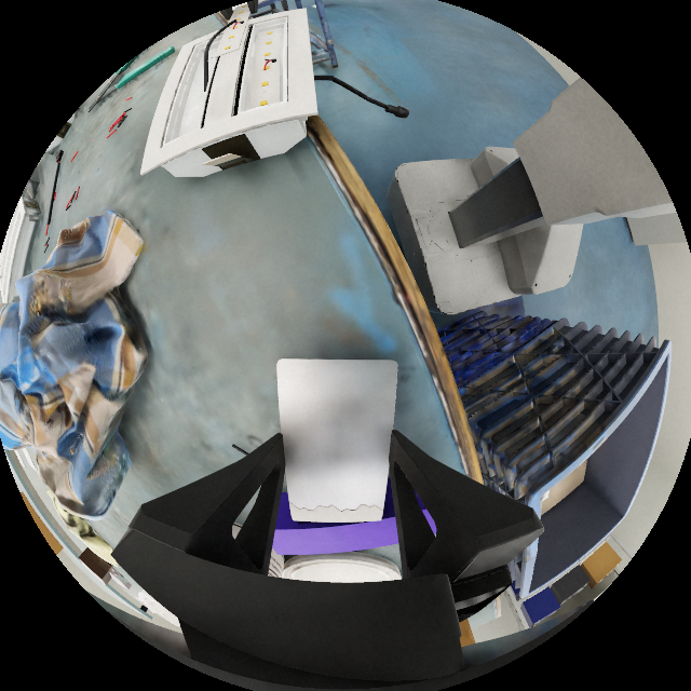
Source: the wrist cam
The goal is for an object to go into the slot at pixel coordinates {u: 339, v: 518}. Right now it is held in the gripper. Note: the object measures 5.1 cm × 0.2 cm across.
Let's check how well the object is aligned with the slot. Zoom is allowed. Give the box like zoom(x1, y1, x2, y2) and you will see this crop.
zoom(170, 280, 450, 560)
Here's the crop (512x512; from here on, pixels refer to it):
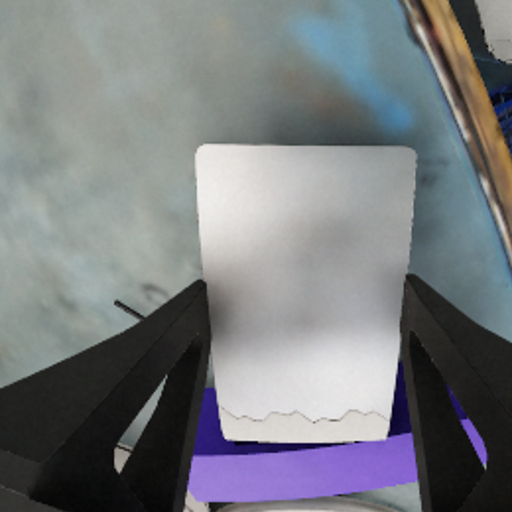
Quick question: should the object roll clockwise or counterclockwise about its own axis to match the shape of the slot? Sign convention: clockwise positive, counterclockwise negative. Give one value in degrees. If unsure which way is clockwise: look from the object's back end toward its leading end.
1
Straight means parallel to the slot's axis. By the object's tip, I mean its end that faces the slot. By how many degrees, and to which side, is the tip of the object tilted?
13° to the left
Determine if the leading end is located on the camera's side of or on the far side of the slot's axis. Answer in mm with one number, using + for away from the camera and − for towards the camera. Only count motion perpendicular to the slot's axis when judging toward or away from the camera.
-8
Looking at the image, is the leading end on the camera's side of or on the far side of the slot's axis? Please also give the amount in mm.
Camera's side, 8 mm
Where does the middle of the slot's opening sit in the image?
x=309, y=435
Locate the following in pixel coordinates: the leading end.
x=305, y=441
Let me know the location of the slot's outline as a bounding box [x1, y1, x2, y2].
[233, 419, 389, 445]
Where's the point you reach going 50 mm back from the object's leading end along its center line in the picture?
x=305, y=313
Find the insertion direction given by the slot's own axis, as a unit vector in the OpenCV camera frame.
[0.20, 0.96, 0.18]
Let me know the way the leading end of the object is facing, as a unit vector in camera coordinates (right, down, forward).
[-0.02, 0.99, 0.13]
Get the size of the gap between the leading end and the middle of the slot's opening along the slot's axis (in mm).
7 mm
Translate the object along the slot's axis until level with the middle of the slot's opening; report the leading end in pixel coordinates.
x=310, y=453
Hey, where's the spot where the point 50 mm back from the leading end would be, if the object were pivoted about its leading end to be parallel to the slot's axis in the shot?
x=261, y=320
